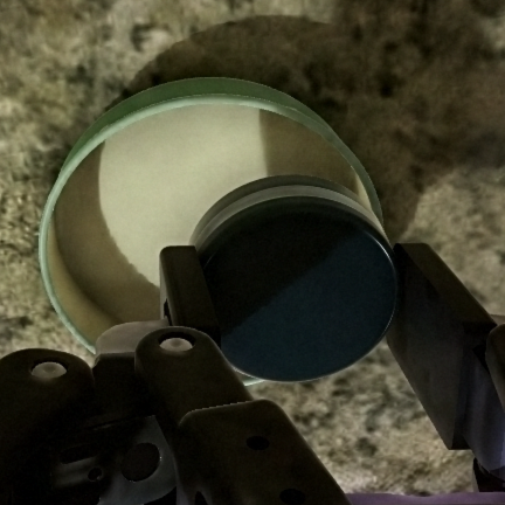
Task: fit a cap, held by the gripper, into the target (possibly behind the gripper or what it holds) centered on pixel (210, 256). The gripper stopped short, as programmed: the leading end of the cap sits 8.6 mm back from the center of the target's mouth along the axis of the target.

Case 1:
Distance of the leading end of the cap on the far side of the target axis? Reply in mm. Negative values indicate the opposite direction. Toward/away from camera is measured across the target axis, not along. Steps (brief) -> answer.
Leading end at (284, 262), target at (210, 256)
Gap along the axis ≈ 8.6 mm
Pushed straight in, it lands at (278, 240)
Its miss has a component of 3.2 px toward the camera
Scale that way ≈ 4.03 px/mm
Offset = 3.2 / 4.03 = 0.8 mm
Answer: -0.8
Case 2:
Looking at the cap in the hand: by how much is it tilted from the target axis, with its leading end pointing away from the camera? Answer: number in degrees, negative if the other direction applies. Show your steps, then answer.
If it were straight, the cap would be seen about 34° from end-on
It's seen about 33° from end-on
Its tail end leans 34 - 33 = 1° toward the camera, so its leading end points away from the camera
Answer: 1
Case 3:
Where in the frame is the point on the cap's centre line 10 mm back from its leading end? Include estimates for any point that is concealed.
(292, 290)
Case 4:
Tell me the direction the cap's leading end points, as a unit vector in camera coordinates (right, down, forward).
[0.01, -0.43, 0.90]
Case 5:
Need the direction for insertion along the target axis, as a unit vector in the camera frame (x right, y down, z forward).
[0.01, -0.44, 0.90]
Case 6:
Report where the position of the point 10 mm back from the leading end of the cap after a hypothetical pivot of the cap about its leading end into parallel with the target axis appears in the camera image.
(292, 291)
